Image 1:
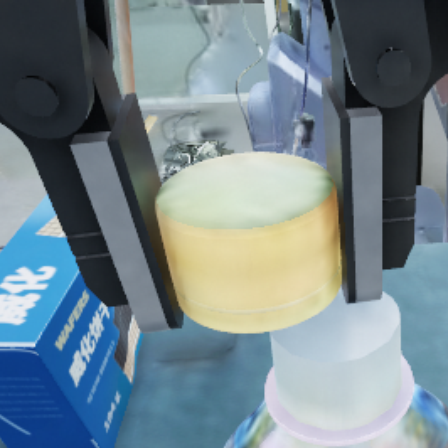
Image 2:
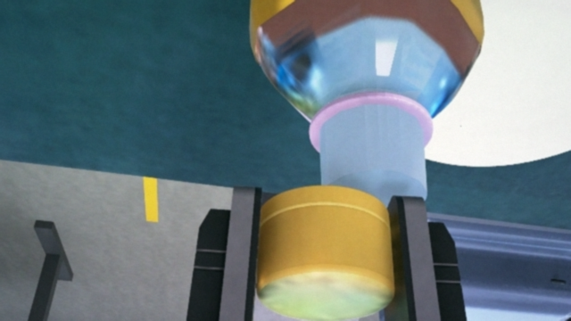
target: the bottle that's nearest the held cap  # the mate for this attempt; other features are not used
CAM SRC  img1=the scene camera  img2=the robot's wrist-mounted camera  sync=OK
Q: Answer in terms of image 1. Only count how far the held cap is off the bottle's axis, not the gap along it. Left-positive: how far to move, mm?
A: -13.7 mm

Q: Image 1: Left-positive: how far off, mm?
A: 13.7 mm

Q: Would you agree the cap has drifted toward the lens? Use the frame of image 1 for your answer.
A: No

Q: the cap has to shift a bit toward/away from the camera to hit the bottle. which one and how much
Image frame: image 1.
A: toward, 2.9 mm

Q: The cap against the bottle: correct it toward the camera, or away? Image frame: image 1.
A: toward the camera

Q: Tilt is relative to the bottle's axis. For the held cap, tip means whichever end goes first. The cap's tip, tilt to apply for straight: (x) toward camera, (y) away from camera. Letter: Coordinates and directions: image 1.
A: y

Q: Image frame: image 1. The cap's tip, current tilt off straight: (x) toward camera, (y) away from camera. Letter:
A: x
